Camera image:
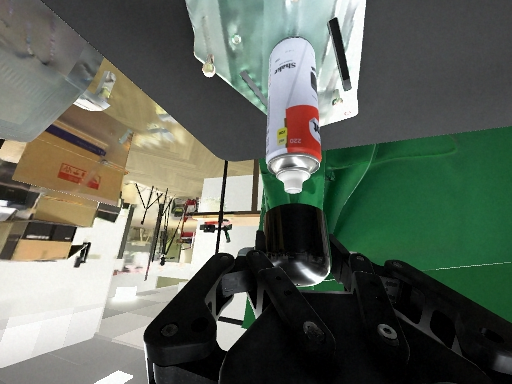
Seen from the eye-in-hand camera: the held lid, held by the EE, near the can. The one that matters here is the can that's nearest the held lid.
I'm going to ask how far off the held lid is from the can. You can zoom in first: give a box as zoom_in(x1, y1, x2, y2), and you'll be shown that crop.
zoom_in(220, 150, 340, 270)
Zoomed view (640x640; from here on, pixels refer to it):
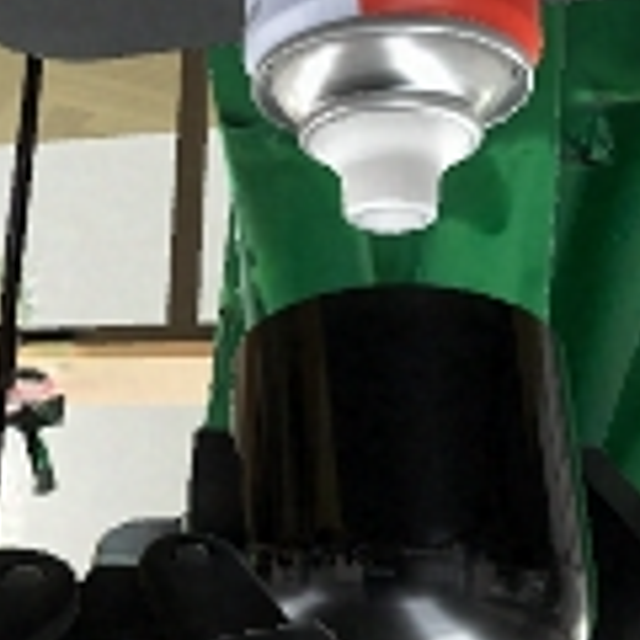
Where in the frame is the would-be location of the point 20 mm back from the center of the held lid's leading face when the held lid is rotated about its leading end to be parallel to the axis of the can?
(396, 492)
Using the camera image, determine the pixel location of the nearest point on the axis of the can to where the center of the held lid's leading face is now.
(392, 368)
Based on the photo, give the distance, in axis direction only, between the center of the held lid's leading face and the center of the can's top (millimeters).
25.7
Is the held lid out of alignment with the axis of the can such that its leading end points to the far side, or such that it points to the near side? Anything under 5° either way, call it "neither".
Far side
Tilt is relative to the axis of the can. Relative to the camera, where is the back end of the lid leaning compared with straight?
Toward the camera
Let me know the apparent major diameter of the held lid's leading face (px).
332
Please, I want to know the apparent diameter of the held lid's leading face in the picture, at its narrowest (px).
151
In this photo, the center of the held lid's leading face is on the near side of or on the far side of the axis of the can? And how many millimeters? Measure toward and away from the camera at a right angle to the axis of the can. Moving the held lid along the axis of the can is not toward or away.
Hard to tell from this view: probably between 10.0 mm to the near side and 3.0 mm to the far side. A closer look or another angle would help.
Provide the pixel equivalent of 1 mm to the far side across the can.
1.8
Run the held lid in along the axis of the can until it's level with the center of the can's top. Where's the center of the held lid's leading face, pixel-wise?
(392, 220)
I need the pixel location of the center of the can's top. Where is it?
(390, 220)
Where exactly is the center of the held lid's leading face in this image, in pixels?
(394, 368)
